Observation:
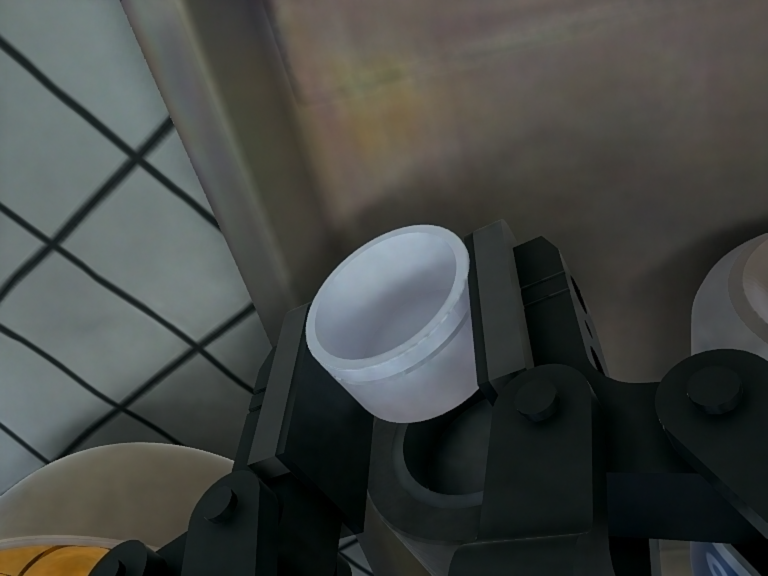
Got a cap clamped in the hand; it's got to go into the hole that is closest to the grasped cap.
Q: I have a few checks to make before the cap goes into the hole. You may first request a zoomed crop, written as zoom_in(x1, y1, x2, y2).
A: zoom_in(250, 120, 660, 530)
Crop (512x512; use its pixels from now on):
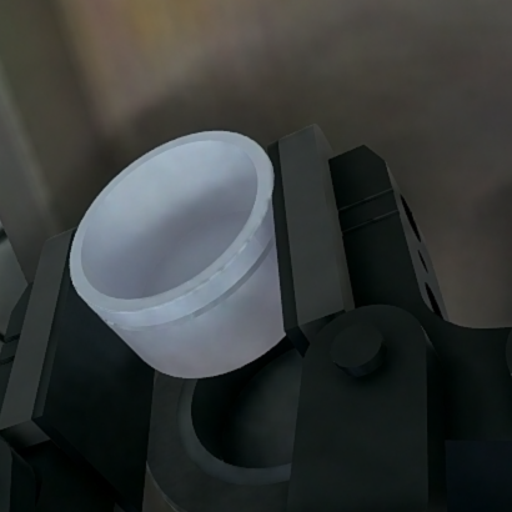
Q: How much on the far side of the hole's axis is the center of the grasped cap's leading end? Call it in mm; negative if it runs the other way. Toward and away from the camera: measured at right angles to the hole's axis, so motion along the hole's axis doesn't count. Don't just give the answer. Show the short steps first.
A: Leading end at [224, 289], hole at [284, 375]
Gap along the axis ≈ 16.5 mm
Pushed straight in, it lands at [275, 362]
Its miss has a component of 15.8 px to the far side
Scale that way ≈ 4.56 px/mm
Offset = 15.8 / 4.56 = 3.5 mm
=> 3.5
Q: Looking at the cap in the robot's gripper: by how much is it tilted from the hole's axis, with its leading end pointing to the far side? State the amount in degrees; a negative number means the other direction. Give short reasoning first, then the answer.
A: Leading end at [224, 289]
10 mm back along its center line: [190, 246]
If it were straight, that would be at [190, 240]
The difference has a component of 4.7 px to the near side
At about 3.9 px/mm, that's 4.7 / 3.9 = 1.2 mm
Its tail end leans asin(1.2 / 10) = 7° that way, so its leading end points to the far side
=> 7
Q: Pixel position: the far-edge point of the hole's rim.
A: [246, 321]
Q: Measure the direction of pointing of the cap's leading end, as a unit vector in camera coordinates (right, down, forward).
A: [0.50, 0.63, 0.59]
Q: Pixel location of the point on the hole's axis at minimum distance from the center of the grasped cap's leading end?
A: [232, 301]
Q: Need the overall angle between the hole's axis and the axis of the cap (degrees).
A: 8°
